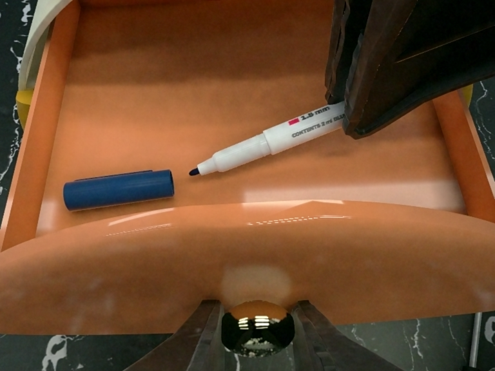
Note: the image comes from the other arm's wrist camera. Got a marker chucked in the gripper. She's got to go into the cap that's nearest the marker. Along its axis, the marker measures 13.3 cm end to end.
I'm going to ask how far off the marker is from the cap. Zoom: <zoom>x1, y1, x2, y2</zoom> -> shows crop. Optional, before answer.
<zoom>120, 110, 260, 250</zoom>
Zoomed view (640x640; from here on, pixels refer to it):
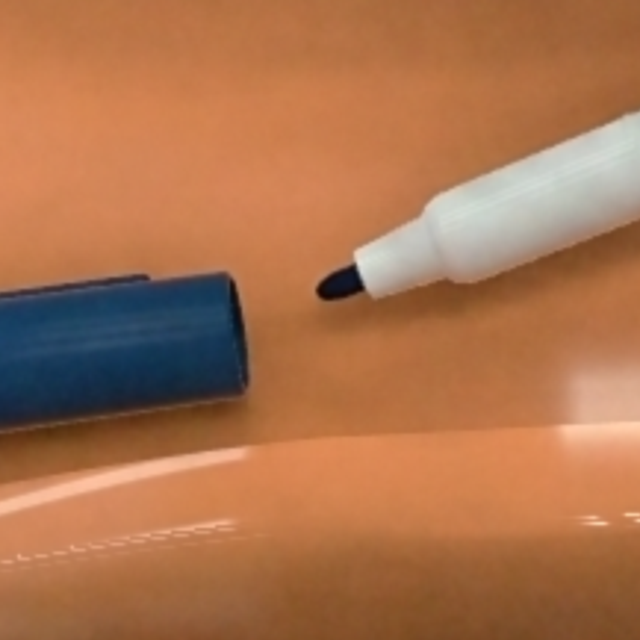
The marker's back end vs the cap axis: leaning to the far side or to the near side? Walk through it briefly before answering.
If it were straight, the marker would be seen about 86° from end-on
It's seen about 79° from end-on
Its back end leans 86 - 79 = 7° to the near side, so its leading end points to the far side
Answer: near side
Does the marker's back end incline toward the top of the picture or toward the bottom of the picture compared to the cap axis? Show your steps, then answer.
Leading end at (316, 294)
20 mm back along its center line: (535, 206)
If it were straight, that would be at (551, 263)
The difference has a component of 57.8 px toward the top of the picture
At about 11.89 px/mm, that's 57.8 / 11.89 = 4.9 mm
Its back end leans asin(4.9 / 20) = 14° that way, so its leading end points toward the bottom of the picture
Answer: up
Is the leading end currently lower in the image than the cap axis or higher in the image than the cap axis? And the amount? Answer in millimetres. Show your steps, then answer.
Leading end at (316, 294), cap at (239, 333)
Gap along the axis ≈ 7.3 mm
Pushed straight in, it lands at (230, 305)
Its miss has a component of 29.4 px toward the top of the picture
Scale that way ≈ 11.75 px/mm
Offset = 29.4 / 11.75 = 2.5 mm
Answer: higher, 2.5 mm
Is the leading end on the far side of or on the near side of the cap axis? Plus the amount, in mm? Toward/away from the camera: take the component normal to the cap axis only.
Unclear from this view: somewhere between 8.0 mm to the near side and 2.0 mm to the far side. I'd look again from closer, or from another side.
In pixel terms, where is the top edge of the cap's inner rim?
(231, 277)
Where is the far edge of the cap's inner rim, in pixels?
(245, 332)
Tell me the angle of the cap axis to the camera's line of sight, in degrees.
84 degrees
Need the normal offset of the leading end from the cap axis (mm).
4.7 mm
